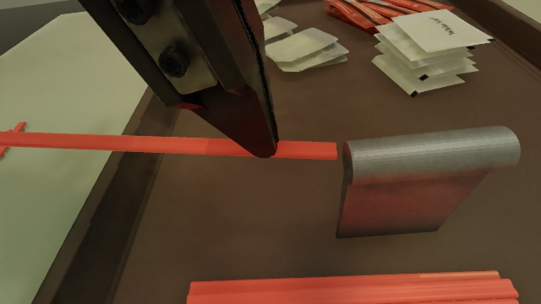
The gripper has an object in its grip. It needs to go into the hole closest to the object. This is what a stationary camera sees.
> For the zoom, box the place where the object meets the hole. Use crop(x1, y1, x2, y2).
crop(260, 100, 370, 210)
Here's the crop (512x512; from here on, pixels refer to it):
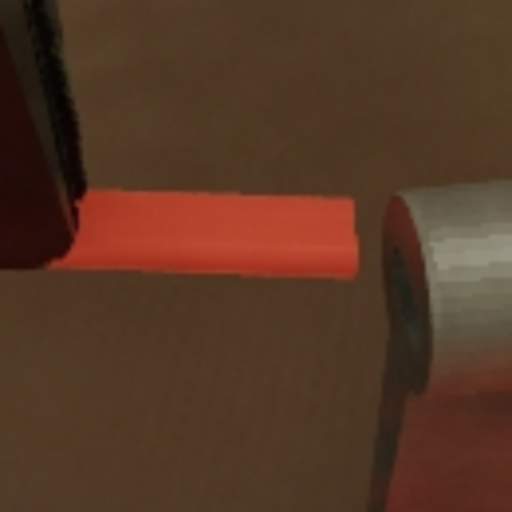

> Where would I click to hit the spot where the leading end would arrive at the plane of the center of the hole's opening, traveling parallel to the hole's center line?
(396,233)

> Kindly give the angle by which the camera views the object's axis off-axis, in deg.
81

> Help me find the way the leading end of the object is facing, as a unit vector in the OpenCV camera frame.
[0.99, 0.04, -0.10]

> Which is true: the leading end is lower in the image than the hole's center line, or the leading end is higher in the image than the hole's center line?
Higher

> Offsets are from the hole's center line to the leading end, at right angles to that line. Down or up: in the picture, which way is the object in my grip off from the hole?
up

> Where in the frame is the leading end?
(352,238)

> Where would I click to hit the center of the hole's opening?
(405,294)

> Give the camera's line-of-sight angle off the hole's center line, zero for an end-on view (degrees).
78

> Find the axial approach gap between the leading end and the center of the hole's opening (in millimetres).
3.0

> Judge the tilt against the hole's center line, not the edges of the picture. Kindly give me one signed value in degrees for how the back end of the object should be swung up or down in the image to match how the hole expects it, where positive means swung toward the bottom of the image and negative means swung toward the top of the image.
+8°

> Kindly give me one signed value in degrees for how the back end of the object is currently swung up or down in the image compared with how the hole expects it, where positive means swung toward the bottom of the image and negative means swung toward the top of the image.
-8°

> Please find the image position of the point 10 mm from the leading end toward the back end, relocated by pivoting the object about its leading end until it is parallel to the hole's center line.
(209,252)

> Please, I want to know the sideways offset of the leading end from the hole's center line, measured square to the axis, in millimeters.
4.3
